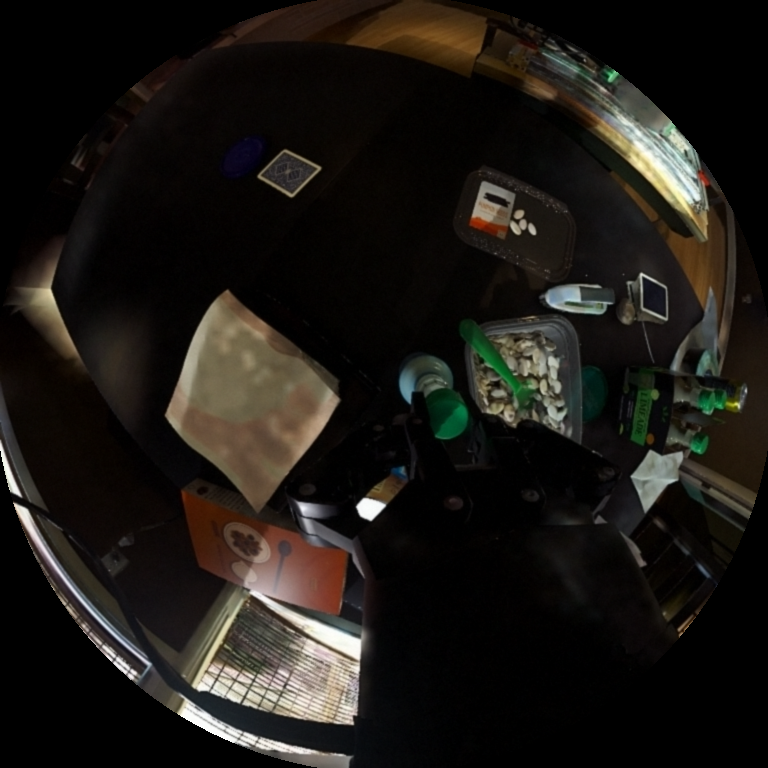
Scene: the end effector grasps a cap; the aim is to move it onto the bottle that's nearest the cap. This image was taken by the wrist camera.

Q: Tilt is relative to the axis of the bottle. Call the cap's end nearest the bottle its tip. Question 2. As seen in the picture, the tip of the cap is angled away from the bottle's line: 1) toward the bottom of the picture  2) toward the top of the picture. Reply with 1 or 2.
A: 2

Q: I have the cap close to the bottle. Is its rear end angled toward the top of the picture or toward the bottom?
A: Bottom

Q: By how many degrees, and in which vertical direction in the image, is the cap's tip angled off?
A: 9° up

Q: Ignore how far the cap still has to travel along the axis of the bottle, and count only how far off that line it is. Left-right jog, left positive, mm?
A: 3 mm

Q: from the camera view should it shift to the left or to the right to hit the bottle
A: to the left

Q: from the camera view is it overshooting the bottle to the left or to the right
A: to the right

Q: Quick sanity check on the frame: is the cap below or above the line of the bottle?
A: Below
